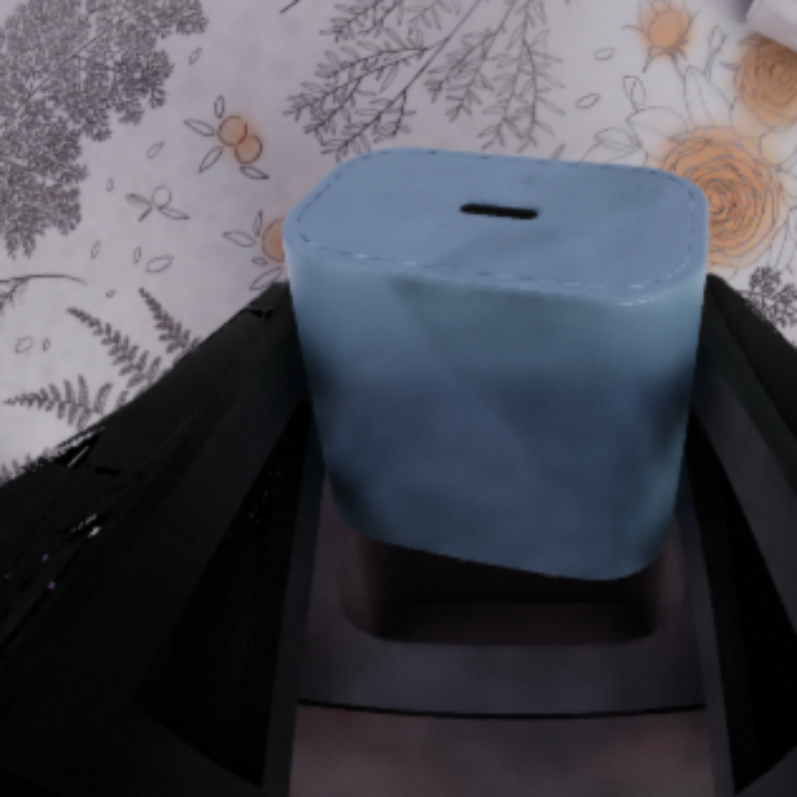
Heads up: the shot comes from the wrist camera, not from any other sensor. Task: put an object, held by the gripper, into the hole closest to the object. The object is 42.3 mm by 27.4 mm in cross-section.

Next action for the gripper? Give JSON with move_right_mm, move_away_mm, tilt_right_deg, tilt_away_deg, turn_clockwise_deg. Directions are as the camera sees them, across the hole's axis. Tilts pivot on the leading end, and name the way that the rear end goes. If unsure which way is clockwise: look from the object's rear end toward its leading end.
{"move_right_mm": -0.1, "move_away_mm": 0.0, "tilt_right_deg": 0, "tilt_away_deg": 6, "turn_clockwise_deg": -13}

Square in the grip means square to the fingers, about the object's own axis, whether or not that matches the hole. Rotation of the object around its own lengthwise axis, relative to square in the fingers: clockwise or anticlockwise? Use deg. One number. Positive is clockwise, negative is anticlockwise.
13

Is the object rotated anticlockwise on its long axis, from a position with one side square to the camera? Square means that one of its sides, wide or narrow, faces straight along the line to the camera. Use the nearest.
No
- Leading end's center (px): (509, 556)
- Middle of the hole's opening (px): (509, 559)
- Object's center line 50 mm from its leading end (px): (500, 270)
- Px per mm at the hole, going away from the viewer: 4.9

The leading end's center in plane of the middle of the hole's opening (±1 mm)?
Yes
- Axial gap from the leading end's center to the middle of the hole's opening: 0.6 mm
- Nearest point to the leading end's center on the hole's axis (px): (509, 556)
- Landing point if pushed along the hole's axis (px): (510, 559)
